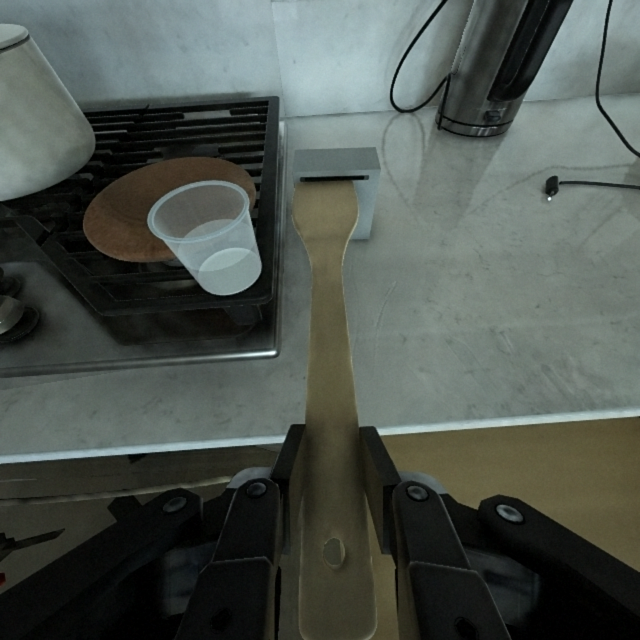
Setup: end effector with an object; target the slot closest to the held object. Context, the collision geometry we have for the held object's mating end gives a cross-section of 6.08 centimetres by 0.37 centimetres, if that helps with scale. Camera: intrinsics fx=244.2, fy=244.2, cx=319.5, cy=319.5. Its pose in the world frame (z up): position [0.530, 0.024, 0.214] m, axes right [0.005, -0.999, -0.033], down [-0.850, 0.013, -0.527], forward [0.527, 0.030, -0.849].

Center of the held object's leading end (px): (323, 182)
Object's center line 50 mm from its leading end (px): (324, 208)
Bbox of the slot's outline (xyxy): [304, 175, 364, 181]
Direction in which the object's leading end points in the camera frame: [-0.01, -0.81, 0.59]
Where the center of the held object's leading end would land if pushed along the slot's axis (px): (323, 182)

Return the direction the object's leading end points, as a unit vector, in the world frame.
[1.00, 0.02, -0.08]

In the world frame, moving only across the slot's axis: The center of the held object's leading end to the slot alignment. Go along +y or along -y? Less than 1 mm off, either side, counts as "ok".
-y

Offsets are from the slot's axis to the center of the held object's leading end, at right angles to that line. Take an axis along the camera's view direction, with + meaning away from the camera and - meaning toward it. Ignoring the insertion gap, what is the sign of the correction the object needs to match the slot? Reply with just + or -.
-

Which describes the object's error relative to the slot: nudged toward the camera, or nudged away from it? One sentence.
It's nudged away from the camera.

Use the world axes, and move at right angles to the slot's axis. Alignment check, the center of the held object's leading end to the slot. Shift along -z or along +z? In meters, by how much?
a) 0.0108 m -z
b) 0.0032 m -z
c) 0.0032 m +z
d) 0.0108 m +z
c

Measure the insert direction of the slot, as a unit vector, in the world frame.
[1.00, 0.00, 0.00]

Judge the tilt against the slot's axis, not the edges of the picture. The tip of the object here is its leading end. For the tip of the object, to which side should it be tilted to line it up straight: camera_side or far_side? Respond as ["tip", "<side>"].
["tip", "camera_side"]

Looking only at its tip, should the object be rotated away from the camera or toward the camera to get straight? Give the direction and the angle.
Toward the camera, 4°
